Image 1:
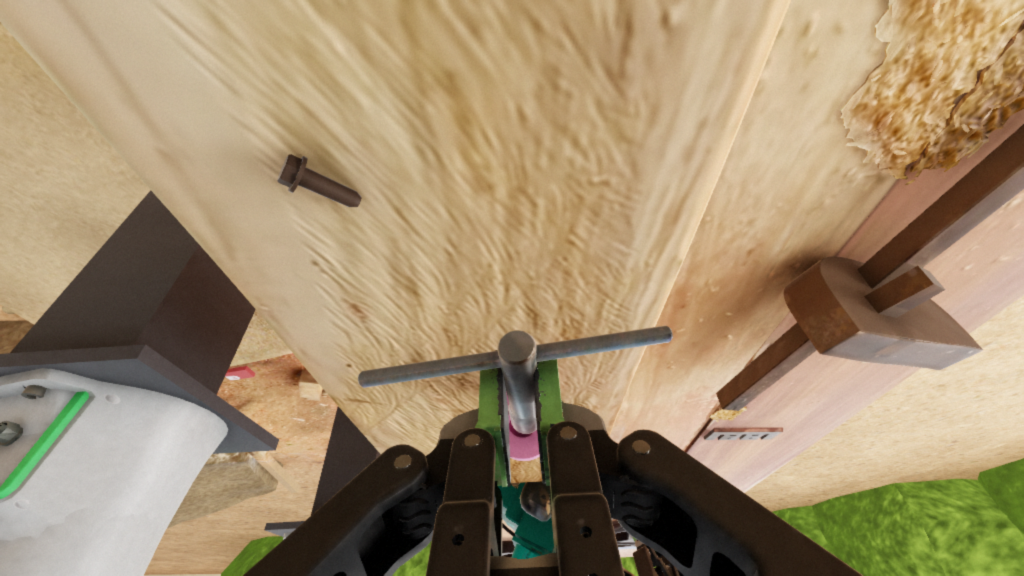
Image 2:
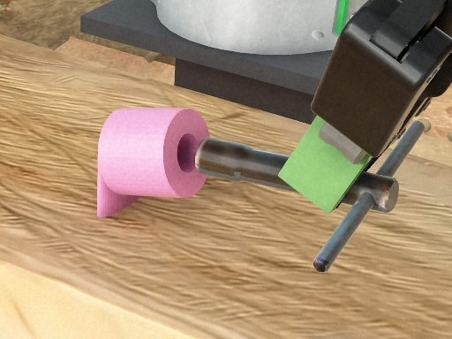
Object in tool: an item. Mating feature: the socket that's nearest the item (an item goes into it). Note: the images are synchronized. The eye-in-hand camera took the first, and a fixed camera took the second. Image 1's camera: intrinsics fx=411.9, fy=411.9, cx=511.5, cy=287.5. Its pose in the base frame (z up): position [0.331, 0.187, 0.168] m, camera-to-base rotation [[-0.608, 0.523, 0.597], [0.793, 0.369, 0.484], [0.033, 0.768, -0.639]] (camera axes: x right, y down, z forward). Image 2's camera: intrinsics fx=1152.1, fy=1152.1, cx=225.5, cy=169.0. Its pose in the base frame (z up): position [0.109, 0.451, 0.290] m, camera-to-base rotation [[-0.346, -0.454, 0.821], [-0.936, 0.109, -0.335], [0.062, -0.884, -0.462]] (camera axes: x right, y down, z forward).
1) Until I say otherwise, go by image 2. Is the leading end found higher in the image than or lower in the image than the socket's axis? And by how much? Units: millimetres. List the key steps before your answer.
Leading end at (203, 155), socket at (188, 153)
Gap along the axis ≈ 8.3 mm
Pushed straight in, it lands at (185, 154)
Its miss has a component of 1.4 px down in the image
Scale that way ≈ 2.58 px/mm
Offset = 1.4 / 2.58 = 0.5 mm
Answer: 0.5 mm lower
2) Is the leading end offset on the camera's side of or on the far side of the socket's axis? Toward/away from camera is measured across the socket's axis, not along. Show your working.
Leading end at (203, 155), socket at (188, 153)
Gap along the axis ≈ 8.3 mm
Pushed straight in, it lands at (185, 154)
Its miss has a component of 2.3 px towards the camera
Scale that way ≈ 1.41 px/mm
Offset = 2.3 / 1.41 = 1.6 mm
Answer: Camera's side
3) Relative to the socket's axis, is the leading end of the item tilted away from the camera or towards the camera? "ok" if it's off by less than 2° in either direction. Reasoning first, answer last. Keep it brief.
If it were straight, the item would be seen about 58° from end-on
It's seen about 63° from end-on
Its rear end leans 63 - 58 = 5° away from the camera, so its leading end points towards the camera
Answer: Towards
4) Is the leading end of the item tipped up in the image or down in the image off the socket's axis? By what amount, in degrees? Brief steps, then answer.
Leading end at (203, 155)
50 mm back along its center line: (323, 180)
If it were straight, that would be at (320, 158)
The difference has a component of 22.2 px down in the image
At about 2.75 px/mm, that's 22.2 / 2.75 = 8.1 mm
Its rear end leans asin(8.1 / 50) = 9° that way, so its leading end points up in the image
Answer: 9° up
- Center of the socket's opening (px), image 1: (522, 421)
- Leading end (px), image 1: (526, 419)
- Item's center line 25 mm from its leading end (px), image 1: (523, 401)
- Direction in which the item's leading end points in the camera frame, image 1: [0.07, 0.57, 0.82]
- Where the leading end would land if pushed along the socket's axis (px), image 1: (526, 421)
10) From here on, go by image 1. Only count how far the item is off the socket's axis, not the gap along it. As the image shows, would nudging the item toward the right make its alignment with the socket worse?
Yes
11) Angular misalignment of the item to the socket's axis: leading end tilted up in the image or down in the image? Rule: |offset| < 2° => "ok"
Down
